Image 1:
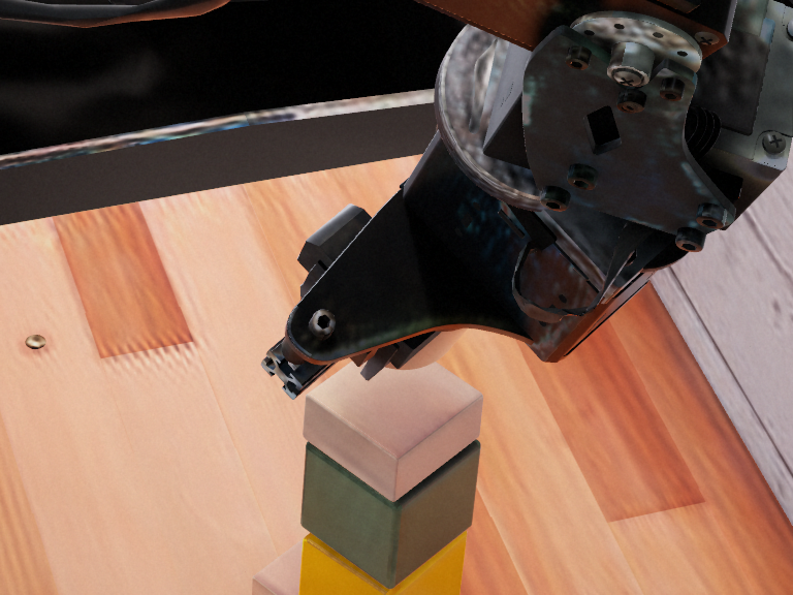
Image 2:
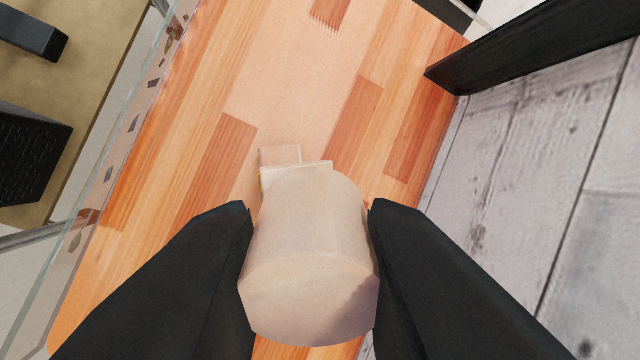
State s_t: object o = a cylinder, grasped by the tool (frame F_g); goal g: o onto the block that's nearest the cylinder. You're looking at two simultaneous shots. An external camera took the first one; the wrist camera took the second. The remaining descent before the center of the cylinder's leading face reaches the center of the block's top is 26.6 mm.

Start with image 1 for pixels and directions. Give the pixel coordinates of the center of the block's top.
[394, 393]

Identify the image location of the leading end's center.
[399, 307]

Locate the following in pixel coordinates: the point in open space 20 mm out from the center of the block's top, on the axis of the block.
[400, 330]

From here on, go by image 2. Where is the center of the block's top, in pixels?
[300, 199]

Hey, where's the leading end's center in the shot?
[313, 209]

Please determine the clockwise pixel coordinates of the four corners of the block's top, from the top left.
[258, 166], [333, 159], [339, 229], [266, 241]

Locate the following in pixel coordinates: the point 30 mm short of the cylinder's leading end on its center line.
[311, 308]

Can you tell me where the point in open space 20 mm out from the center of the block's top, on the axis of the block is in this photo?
[310, 207]

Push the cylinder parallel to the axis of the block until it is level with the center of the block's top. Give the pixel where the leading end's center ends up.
[300, 198]

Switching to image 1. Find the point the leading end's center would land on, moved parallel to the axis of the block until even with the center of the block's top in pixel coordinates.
[392, 392]

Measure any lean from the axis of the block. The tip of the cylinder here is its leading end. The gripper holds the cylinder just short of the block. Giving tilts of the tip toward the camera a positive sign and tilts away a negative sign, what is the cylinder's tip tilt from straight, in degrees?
-28°

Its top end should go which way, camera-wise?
Away from the camera.

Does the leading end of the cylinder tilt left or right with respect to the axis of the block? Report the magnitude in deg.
left, 12°

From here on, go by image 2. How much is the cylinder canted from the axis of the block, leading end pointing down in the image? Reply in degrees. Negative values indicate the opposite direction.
-28

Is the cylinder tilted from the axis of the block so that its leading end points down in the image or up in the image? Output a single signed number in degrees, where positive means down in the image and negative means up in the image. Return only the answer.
-28
